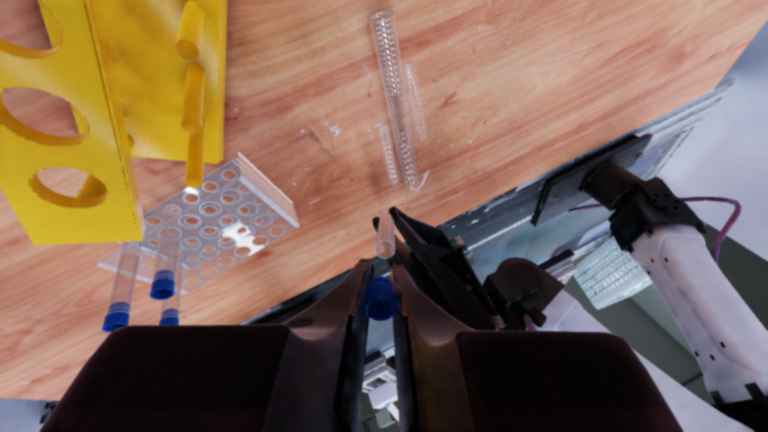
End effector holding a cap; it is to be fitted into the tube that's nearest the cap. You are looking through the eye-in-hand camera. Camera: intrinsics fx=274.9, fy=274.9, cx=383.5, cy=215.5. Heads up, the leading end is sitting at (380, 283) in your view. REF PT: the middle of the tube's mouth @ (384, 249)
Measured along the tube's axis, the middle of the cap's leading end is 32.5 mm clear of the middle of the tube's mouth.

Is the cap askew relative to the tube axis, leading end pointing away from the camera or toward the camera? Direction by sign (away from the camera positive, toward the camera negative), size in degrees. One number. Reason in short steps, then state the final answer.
If it were straight, the cap would be seen about 31° from end-on
It's seen about 41° from end-on
Its rear end leans 41 - 31 = 10° away from the camera, so its leading end points toward the camera
Final answer: -10
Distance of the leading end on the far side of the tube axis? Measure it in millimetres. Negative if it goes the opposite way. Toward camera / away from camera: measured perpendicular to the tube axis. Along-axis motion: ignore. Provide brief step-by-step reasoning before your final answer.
Leading end at (380, 283), tube at (384, 249)
Gap along the axis ≈ 32.5 mm
Pushed straight in, it lands at (383, 254)
Its miss has a component of 5.1 px away from the camera
Scale that way ≈ 1.56 px/mm
Offset = 5.1 / 1.56 = 3.3 mm
Final answer: 3.3
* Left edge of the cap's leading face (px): (369, 282)
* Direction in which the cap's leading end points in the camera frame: [0.02, -0.46, 0.89]
